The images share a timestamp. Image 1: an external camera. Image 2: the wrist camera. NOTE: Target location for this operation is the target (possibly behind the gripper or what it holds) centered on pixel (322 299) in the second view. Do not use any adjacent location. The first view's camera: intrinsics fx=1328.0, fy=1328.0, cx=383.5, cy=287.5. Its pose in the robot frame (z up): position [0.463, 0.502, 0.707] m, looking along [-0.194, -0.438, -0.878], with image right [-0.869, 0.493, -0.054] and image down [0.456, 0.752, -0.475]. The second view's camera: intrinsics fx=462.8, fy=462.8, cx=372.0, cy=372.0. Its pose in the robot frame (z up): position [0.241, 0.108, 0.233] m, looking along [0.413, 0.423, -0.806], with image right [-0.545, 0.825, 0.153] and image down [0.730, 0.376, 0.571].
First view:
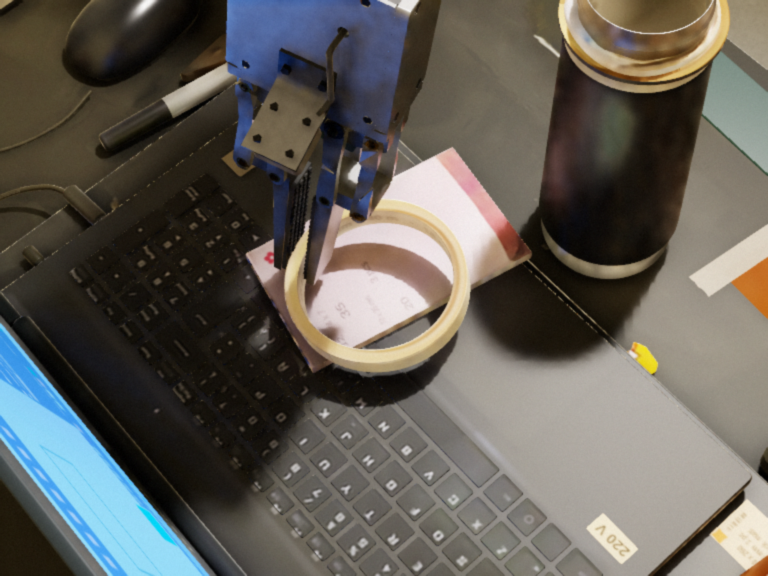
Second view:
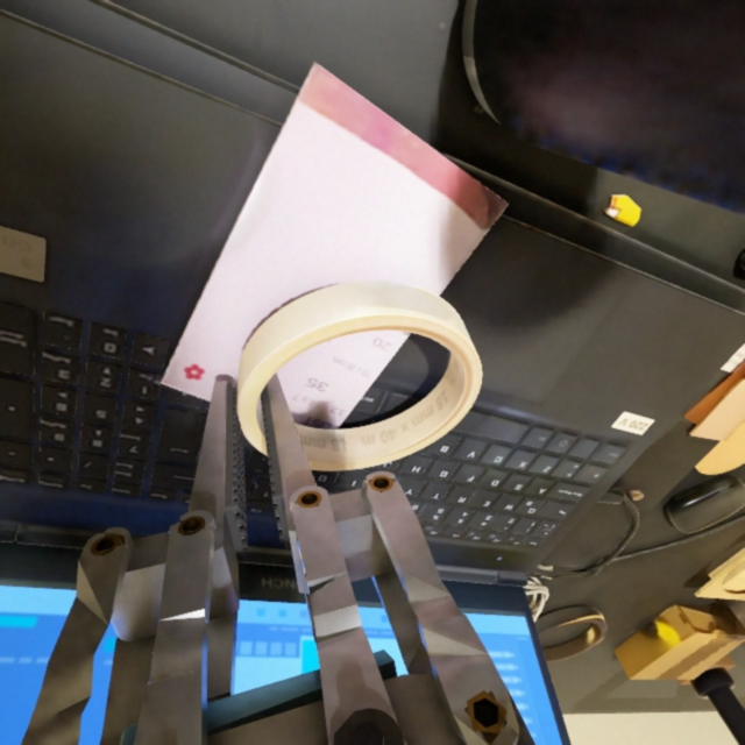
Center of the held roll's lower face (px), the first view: [379, 290]
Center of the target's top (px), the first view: [386, 252]
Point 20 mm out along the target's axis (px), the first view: [384, 234]
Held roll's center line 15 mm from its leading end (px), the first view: [376, 281]
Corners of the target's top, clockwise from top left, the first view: [241, 252], [454, 145], [532, 253], [312, 370]
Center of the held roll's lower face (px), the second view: [355, 371]
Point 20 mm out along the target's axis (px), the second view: [326, 323]
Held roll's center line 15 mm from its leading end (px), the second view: [360, 398]
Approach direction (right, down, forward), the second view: [-0.15, -0.57, 0.81]
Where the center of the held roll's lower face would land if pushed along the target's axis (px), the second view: [352, 355]
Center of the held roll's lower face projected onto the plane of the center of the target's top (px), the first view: [381, 301]
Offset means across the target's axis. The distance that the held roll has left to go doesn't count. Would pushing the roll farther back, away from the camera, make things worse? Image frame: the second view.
Yes
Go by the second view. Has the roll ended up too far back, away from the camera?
Yes
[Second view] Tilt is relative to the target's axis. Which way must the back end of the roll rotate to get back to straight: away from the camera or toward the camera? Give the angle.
Toward the camera, 12°
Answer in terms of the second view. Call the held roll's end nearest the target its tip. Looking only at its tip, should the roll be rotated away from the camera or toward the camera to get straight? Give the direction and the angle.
Away from the camera, 12°
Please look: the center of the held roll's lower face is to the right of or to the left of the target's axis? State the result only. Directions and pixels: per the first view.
Left
